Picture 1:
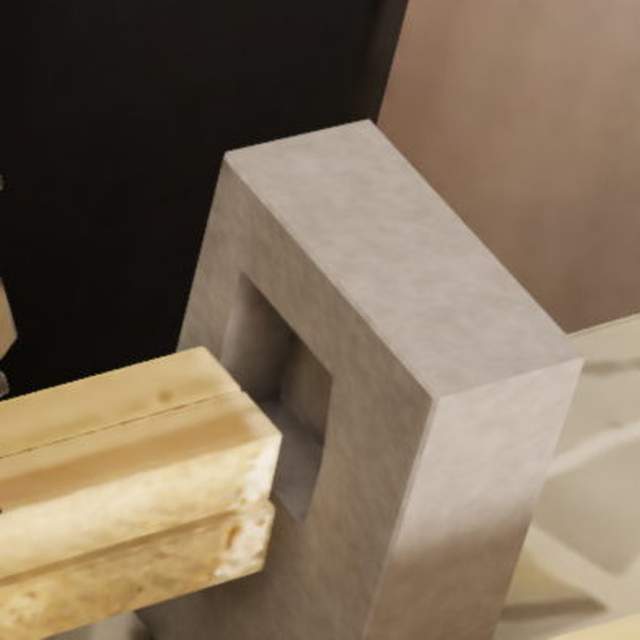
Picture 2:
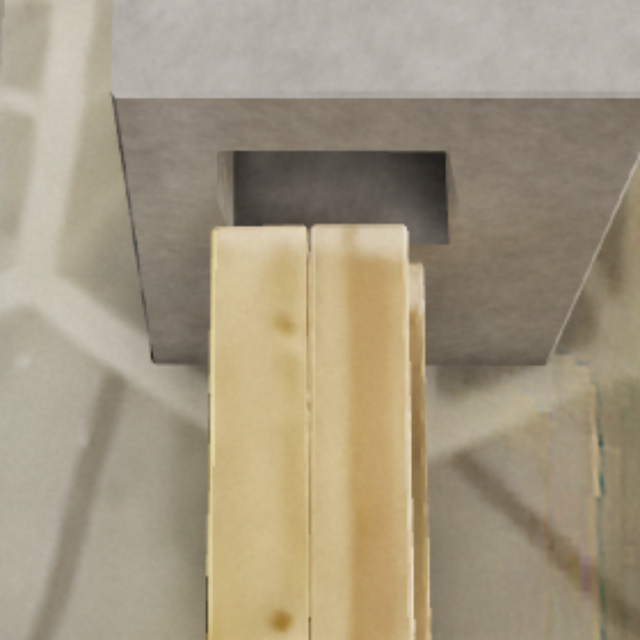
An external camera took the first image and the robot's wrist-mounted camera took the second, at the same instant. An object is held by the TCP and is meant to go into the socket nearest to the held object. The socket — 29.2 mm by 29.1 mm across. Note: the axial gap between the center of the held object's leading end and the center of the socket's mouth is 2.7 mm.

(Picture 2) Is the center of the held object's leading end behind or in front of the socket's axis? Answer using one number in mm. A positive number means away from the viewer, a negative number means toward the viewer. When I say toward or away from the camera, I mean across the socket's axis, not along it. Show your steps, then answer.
Picture 2: leading end at (320, 259), socket at (338, 200)
Picture 1: leading end at (235, 456), socket at (272, 398)
Let g be the gap along the axis, d the offset away from picture 2's camera, and s the offset to the right in picture 2
s ≈ -2.4 mm
In picture 2 it looks 7.3 mm out along the axis: 0.92 g + 0.38 d = 7.3
In picture 1 it looks 7.1 mm across the axis (down is positive): 0.69 d + 0.72 s = 7.1
Solving: g = 2.7 mm, d = 12.8 mm
Answer: +12.8
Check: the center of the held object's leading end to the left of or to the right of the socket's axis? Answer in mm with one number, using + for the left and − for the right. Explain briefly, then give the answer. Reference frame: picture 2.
Leading end at (320, 259), socket at (338, 200)
Gap along the axis ≈ 2.7 mm
Pushed straight in, it lands at (320, 238)
Its miss has a component of 19.2 px to the left
Scale that way ≈ 8.15 px/mm
Offset = 19.2 / 8.15 = 2.4 mm
Answer: +2.4
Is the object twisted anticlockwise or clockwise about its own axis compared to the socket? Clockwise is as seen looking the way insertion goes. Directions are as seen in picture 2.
anticlockwise
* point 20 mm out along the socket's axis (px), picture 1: (162, 429)
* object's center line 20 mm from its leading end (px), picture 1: (125, 488)
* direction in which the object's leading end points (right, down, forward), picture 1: [0.80, -0.22, 0.56]
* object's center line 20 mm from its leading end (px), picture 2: (321, 414)
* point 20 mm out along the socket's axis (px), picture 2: (341, 359)
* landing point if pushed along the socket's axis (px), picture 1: (250, 452)
